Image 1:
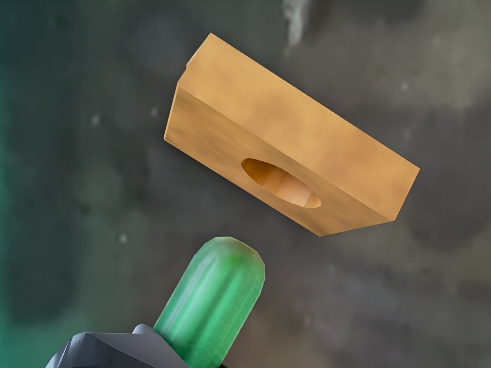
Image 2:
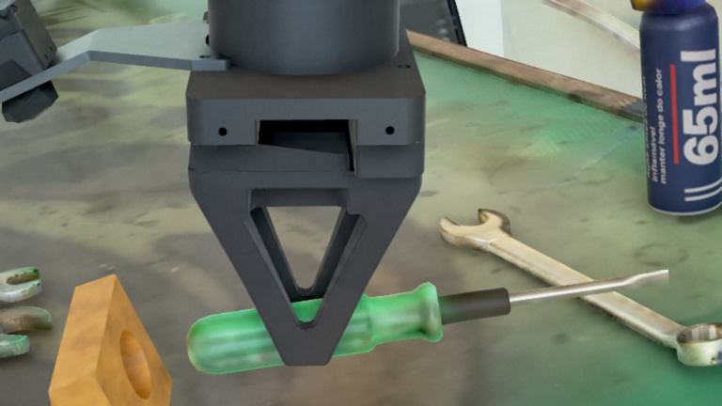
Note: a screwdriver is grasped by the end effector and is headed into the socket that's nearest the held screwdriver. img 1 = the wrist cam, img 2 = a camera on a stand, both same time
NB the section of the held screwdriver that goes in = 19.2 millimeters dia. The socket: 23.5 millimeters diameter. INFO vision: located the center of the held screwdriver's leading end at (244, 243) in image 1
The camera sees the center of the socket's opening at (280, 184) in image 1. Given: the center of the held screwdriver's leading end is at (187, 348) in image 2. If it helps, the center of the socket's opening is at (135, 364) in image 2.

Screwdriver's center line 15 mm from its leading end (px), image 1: (215, 294)
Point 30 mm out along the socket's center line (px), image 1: (223, 283)
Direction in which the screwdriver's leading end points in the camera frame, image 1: [0.49, -0.87, 0.04]
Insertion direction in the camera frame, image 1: [0.49, -0.83, 0.26]
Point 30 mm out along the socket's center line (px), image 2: (220, 337)
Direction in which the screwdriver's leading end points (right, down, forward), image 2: [-0.99, 0.15, -0.01]
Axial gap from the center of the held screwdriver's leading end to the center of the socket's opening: 18.4 mm
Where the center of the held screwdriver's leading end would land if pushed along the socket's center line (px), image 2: (135, 365)
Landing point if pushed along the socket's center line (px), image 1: (278, 183)

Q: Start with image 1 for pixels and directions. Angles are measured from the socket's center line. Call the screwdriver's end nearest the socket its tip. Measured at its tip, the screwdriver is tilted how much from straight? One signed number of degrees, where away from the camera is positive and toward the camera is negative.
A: -13°
